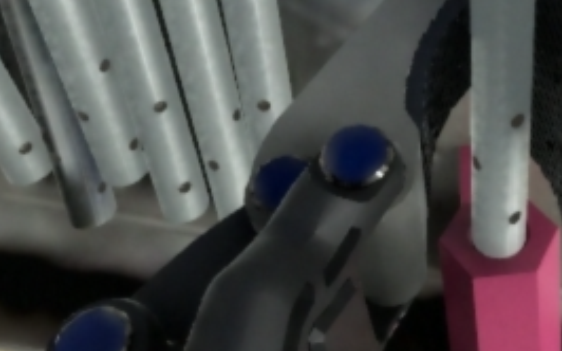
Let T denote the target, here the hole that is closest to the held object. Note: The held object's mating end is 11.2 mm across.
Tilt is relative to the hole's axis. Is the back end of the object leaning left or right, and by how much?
Right, 3°

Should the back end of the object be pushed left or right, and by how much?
Left, 3°

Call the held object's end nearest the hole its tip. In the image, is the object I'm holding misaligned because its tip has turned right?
No

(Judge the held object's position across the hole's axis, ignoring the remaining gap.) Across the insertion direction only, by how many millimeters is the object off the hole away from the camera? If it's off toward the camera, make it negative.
-2 mm

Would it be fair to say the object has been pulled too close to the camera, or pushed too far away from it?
pulled

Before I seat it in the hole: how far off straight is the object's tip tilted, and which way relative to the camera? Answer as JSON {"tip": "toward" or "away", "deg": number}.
{"tip": "away", "deg": 2}

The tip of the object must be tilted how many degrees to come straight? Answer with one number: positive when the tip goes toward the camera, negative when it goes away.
+2°

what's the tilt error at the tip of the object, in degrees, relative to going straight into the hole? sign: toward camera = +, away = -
-2°
